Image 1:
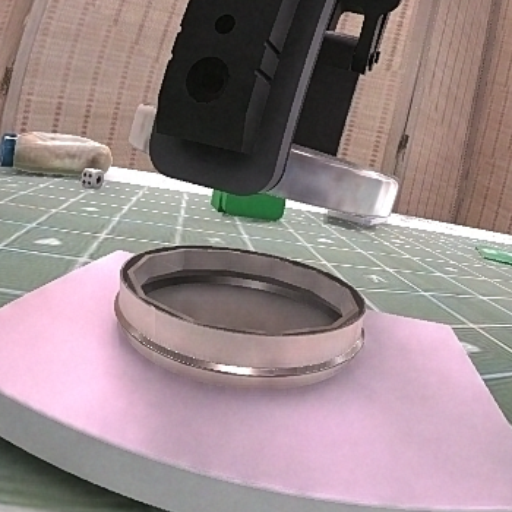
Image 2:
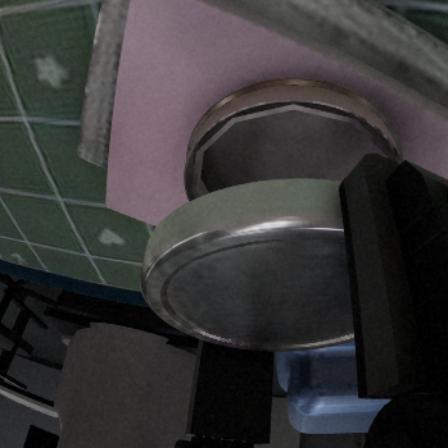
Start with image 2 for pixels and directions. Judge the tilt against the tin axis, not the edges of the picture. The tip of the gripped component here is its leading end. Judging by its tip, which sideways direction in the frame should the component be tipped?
Right

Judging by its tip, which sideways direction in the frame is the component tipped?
Left

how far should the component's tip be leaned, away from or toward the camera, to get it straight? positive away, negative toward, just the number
+2.7°

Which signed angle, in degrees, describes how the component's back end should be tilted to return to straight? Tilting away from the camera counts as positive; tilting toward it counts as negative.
-2.7°

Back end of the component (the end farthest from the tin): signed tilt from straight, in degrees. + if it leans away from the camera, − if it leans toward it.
2.7°
